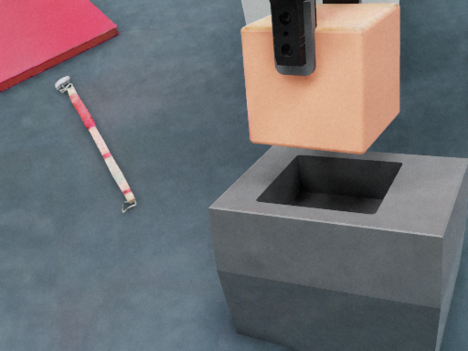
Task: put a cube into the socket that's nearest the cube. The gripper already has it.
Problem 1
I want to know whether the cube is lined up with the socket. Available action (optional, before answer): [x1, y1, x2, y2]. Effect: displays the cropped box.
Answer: [160, 0, 440, 280]
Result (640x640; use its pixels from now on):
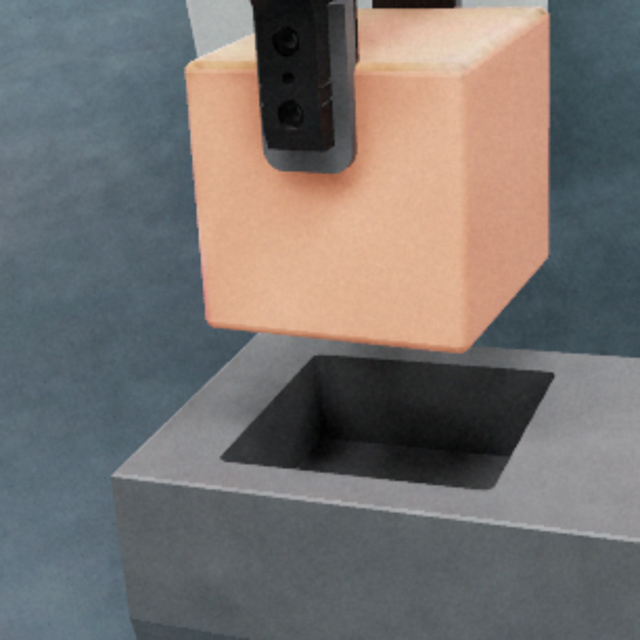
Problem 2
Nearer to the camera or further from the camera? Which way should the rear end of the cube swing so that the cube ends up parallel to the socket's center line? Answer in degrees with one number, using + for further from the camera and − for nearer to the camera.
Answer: 0
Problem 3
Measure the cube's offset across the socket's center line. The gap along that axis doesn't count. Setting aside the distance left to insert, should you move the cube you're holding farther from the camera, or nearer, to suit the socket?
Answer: Nearer
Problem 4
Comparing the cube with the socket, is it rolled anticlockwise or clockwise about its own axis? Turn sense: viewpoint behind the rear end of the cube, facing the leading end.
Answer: clockwise
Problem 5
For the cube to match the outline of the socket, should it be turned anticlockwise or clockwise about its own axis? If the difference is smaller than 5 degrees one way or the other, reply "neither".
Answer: neither
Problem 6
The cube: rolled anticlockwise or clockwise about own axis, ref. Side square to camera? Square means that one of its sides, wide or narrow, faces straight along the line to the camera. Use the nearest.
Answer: clockwise
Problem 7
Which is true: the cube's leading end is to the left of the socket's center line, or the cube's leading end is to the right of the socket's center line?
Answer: left
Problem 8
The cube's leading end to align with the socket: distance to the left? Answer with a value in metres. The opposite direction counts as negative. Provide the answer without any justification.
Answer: -0.0013
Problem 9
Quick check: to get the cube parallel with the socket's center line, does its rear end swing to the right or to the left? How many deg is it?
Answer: left, 1 degree
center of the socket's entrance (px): (392, 414)
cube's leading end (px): (382, 293)
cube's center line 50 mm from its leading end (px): (374, 102)
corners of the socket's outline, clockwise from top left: (315, 353), (557, 372), (491, 492), (216, 460)
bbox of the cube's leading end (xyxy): [204, 242, 549, 357]
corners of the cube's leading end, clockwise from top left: (204, 329), (316, 242), (549, 259), (465, 357)
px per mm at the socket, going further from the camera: 1.6
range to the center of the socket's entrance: 38.5 cm
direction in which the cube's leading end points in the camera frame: [0.10, 0.91, 0.41]
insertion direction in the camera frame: [0.11, 0.91, 0.40]
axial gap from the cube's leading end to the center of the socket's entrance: 0.0312 m
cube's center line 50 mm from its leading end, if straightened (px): (372, 102)
